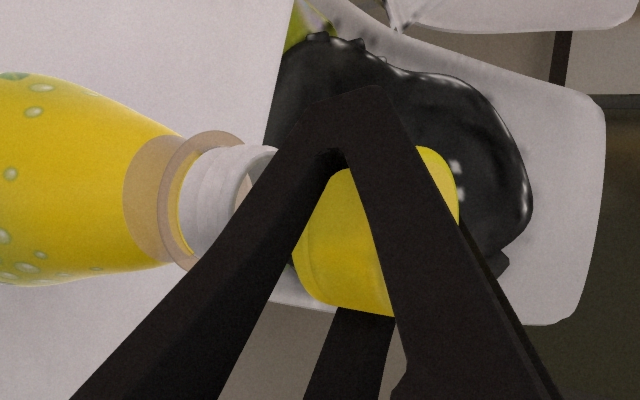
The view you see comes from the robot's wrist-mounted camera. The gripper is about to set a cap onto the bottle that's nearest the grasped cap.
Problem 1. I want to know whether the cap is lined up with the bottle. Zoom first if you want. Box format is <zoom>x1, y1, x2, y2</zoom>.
<zoom>180, 80, 440, 340</zoom>
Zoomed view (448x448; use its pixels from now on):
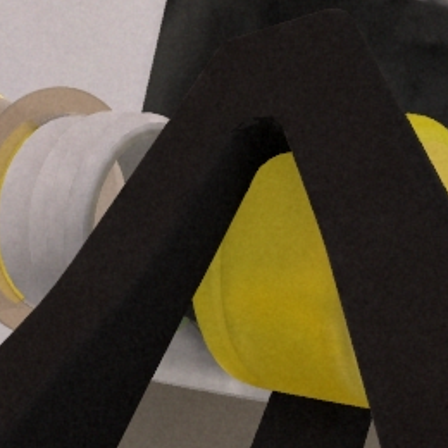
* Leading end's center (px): [276, 242]
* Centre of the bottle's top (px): [154, 225]
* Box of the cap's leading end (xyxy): [184, 99, 351, 384]
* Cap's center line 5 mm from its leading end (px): [315, 248]
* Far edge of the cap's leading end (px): [348, 251]
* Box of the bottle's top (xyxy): [81, 119, 217, 330]
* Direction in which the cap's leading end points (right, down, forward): [-0.80, -0.11, 0.59]
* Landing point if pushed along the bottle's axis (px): [141, 225]

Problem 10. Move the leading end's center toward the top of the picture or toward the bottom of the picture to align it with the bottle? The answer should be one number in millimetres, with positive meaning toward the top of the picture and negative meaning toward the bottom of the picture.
+0.2

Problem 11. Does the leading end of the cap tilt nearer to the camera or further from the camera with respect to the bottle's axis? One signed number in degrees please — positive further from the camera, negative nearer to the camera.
+1

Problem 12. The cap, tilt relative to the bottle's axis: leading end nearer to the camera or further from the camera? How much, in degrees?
1 deg further

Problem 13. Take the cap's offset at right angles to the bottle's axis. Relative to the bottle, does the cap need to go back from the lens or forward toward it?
Back from the lens, 2.5 mm.

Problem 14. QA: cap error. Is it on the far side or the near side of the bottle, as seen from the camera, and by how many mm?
Near side, 2.5 mm
